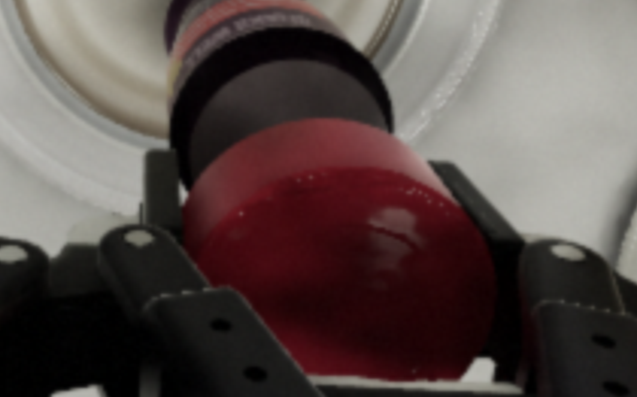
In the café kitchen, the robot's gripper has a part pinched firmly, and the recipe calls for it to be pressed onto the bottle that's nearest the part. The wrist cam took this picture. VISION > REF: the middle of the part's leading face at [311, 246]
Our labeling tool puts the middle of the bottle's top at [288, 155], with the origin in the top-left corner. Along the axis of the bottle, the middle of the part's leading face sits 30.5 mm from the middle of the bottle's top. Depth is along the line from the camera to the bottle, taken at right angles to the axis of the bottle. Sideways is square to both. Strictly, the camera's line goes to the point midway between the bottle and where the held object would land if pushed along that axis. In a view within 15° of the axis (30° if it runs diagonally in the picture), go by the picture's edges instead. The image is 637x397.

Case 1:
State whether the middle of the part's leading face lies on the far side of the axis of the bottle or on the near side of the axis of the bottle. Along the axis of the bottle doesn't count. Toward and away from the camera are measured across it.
Far side
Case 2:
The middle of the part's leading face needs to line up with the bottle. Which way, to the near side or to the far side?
Near side
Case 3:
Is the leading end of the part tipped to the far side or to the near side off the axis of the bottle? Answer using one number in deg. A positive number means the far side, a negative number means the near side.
0
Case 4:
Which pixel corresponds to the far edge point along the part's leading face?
[354, 352]
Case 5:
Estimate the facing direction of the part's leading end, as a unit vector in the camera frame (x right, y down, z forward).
[0.02, -0.37, 0.93]
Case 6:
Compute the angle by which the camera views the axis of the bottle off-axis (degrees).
25
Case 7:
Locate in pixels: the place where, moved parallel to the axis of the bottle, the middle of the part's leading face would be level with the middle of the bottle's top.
[284, 176]
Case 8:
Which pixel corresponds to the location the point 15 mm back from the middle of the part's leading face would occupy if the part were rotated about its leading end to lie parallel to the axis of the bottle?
[328, 292]
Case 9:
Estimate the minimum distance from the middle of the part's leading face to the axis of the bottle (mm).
5.0
